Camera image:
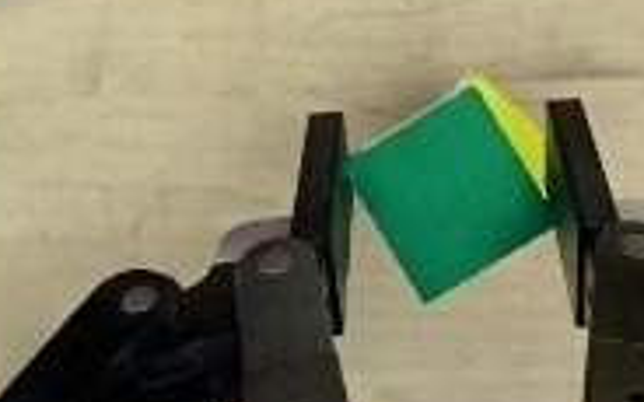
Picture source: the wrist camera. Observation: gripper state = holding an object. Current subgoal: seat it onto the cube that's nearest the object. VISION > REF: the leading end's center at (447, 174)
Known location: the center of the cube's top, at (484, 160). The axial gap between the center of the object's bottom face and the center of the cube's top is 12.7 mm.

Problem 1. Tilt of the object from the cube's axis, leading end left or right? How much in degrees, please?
right, 0.4°
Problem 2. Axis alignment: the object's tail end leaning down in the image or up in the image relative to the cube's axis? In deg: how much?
down, 0.1°
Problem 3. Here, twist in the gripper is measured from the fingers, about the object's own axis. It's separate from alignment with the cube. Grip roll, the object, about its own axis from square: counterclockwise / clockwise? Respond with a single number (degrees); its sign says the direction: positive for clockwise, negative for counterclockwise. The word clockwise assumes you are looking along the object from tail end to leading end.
-28.1
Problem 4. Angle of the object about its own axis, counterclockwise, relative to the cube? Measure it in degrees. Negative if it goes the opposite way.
-15.8
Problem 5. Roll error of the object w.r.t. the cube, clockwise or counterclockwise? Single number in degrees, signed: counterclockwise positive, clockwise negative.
-15.8
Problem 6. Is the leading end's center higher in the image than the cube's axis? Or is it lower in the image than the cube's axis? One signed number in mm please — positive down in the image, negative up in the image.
+2
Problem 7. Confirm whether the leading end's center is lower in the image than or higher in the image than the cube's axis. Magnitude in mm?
lower, 2 mm
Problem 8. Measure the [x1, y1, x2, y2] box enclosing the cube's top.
[393, 70, 575, 252]
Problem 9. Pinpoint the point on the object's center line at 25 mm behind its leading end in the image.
(449, 191)
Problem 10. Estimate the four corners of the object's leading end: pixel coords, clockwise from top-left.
(355, 150), (469, 81), (541, 199), (426, 268)
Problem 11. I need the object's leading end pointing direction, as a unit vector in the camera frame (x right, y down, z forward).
[0.04, 0.04, 1.00]
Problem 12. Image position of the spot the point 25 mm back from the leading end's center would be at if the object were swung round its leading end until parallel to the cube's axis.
(450, 191)
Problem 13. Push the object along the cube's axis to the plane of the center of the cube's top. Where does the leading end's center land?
(446, 167)
